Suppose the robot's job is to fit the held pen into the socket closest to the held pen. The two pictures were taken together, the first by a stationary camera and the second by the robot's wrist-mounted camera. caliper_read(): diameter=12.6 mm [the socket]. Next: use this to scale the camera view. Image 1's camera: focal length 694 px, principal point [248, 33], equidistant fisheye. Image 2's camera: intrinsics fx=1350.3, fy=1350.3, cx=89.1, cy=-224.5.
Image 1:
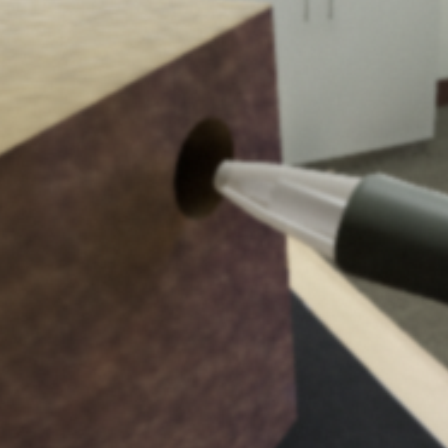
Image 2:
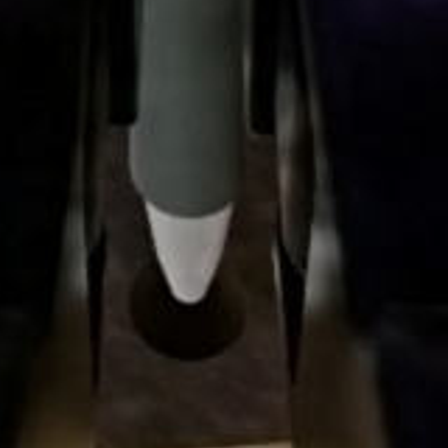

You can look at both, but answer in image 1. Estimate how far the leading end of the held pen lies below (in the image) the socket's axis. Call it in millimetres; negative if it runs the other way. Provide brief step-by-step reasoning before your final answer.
Leading end at [222, 175], socket at [205, 169]
Gap along the axis ≈ 2.4 mm
Pushed straight in, it lands at [205, 171]
Its miss has a component of 2.4 px down in the image
Scale that way ≈ 8.34 px/mm
Offset = 2.4 / 8.34 = 0.3 mm
Answer: 0.3
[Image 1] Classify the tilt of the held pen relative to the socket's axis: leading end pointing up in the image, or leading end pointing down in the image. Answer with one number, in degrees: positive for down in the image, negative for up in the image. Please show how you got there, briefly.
Leading end at [222, 175]
20 mm back along its center line: [379, 229]
If it were straight, that would be at [382, 210]
The difference has a component of 19.1 px down in the image
At about 9.42 px/mm, that's 19.1 / 9.42 = 2.0 mm
Its back end leans asin(2.0 / 20) = 6° that way, so its leading end points up in the image
Answer: -6
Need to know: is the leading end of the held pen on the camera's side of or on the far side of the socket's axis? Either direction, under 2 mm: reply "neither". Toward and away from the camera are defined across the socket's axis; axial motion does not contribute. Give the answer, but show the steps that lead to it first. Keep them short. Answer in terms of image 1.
Image 1: leading end at [222, 175], socket at [205, 169]
Image 2: leading end at [189, 288], socket at [188, 303]
Let g be the gap along the axis, d the offset away from image 1's camera, and s the offset downward in image 1
s ≈ 0.3 mm
In image 1 it looks 2.1 mm out along the axis: 0.85 g + 0.53 d = 2.1
In image 2 it looks 0.0 mm across the axis (right is positive): -0.89 d + 0.45 s = 0.0
Solving: g = 2.4 mm, d = 0.2 mm
Answer: neither
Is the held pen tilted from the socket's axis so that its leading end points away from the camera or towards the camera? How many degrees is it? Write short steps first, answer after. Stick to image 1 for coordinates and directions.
Leading end at [222, 175]
20 mm back along its center line: [379, 229]
If it were straight, that would be at [382, 210]
The difference has a component of 3.0 px away from the camera
At about 2.77 px/mm, that's 3.0 / 2.77 = 1.1 mm
Its back end leans asin(1.1 / 20) = 3° that way, so its leading end points towards the camera
Answer: towards, 3°
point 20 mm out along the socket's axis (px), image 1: [361, 203]
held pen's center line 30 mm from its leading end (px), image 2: [190, 79]
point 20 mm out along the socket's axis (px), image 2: [189, 192]
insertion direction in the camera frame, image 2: [0.04, 0.78, 0.63]
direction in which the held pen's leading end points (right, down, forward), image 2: [0.04, 0.84, 0.54]
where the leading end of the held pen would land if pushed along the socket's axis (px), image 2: [188, 300]
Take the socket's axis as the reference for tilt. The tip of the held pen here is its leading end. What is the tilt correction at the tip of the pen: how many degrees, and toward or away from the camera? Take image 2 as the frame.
7° away from the camera
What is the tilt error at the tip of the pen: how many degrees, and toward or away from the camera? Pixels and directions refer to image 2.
7° toward the camera
